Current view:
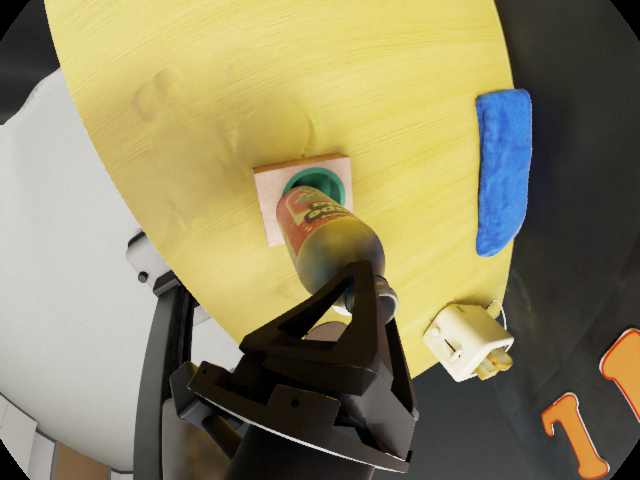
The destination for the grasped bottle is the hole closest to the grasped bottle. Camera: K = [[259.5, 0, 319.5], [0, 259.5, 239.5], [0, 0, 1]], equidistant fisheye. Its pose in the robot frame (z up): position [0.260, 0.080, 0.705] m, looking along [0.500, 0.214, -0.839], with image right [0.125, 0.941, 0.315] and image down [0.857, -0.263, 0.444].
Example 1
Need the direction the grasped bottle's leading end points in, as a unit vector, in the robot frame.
[0.10, 0.04, -0.99]
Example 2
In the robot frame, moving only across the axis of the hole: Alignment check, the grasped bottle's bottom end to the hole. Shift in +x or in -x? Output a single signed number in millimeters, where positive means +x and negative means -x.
-9.3
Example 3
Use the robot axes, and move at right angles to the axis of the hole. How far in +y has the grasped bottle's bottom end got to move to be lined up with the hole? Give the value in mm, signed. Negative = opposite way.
17.5
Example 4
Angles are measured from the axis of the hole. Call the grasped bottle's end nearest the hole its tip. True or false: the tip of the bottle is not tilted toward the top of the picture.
True
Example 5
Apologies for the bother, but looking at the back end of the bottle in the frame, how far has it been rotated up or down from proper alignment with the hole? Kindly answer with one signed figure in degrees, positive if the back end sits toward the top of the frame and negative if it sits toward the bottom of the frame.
+5°
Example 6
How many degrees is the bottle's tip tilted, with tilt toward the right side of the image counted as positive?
3°
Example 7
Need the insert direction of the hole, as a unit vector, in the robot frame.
[0.00, 0.00, -1.00]
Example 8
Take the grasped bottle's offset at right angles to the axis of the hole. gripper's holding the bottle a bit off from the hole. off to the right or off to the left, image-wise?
to the left
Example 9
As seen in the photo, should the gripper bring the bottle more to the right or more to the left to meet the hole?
It should bring it more to the right.
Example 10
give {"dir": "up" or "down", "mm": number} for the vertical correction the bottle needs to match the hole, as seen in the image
{"dir": "up", "mm": 11.5}
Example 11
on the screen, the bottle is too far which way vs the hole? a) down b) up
a
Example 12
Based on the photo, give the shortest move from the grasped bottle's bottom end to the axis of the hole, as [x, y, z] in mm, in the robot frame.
[-9.3, 17.5, 0.0]
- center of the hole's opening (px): [314, 200]
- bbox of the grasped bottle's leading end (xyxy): [275, 185, 329, 237]
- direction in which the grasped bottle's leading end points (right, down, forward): [-0.27, -0.37, 0.89]
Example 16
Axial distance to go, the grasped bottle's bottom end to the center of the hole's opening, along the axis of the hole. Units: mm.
Unclear from this far: about 0 to 27 mm. A closer look would settle it.
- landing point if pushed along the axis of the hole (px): [301, 210]
